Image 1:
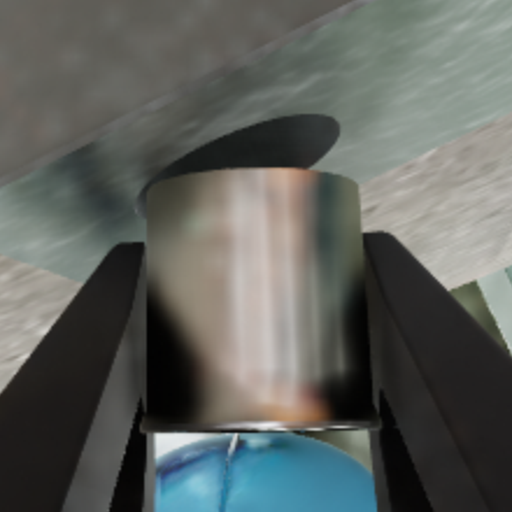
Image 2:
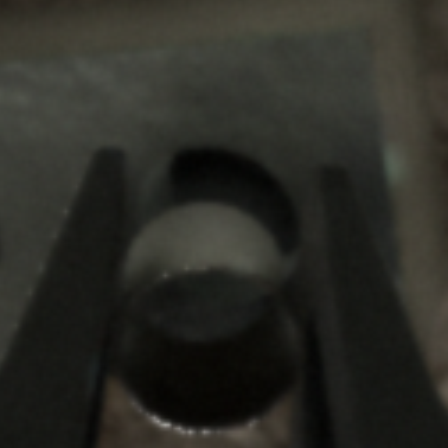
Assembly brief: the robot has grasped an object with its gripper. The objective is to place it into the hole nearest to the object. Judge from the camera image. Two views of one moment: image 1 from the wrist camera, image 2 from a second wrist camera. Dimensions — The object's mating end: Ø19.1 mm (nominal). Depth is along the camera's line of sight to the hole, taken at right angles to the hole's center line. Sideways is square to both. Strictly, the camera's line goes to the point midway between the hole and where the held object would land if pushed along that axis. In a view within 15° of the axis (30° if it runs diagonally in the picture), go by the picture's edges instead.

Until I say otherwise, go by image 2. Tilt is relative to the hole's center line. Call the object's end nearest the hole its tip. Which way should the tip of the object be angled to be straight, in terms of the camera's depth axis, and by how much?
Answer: Toward the camera, 15°

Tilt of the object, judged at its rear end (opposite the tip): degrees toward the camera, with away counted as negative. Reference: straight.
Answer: 15°

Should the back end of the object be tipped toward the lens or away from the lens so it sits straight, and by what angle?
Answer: Away from the lens, 15°

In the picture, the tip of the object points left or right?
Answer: left

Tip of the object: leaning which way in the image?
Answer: Left

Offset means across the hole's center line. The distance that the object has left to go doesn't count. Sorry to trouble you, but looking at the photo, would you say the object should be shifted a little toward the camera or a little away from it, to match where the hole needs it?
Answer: toward

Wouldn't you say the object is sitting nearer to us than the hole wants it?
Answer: No

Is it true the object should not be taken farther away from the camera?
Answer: Yes
